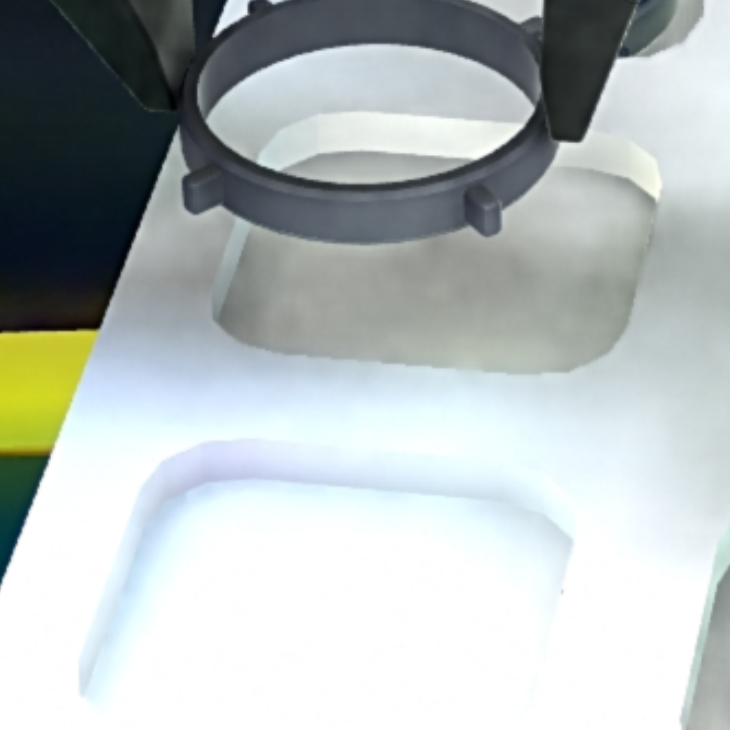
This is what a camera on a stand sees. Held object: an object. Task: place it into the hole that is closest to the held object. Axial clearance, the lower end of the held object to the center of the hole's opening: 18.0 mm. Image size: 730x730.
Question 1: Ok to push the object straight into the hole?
Not yet. Move the object 7.8 mm right and 3.3 mm farther from the camera. Then guide it straight in.

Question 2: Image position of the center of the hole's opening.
[438, 238]

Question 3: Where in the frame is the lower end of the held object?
[371, 137]

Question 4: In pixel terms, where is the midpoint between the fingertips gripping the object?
[358, 108]

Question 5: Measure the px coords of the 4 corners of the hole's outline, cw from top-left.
[277, 105], [675, 136], [615, 384], [187, 347]

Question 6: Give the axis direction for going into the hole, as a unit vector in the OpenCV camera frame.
[0.01, 0.81, 0.59]

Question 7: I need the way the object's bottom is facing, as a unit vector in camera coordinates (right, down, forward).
[0.00, 0.81, 0.58]

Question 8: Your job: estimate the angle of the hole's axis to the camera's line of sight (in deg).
54°

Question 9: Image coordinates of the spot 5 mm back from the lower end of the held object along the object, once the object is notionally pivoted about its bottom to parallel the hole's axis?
[369, 103]

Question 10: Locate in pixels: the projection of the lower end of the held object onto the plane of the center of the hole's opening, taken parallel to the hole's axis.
[376, 256]
